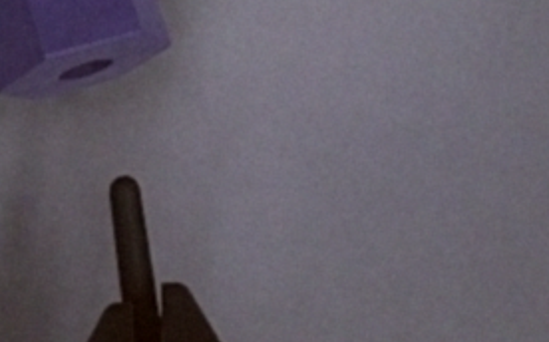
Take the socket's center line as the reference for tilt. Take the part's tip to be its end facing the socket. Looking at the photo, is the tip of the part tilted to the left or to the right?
To the right.

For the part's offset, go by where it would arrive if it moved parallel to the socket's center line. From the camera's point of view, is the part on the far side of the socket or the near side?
The near side

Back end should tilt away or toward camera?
toward

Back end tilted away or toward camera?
away

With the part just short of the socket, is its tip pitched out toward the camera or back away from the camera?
Out toward the camera
